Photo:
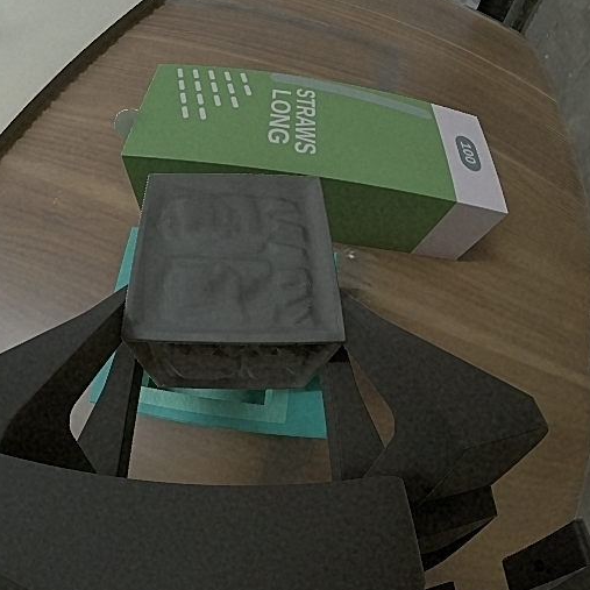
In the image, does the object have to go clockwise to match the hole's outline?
Yes.
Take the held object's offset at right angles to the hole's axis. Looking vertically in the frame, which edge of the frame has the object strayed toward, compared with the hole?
The top edge
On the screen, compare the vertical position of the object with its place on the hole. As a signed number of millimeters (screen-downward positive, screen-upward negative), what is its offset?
-2 mm
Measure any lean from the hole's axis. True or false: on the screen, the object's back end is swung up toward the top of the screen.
True
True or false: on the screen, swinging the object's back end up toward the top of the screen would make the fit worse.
True
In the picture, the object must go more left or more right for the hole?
More left
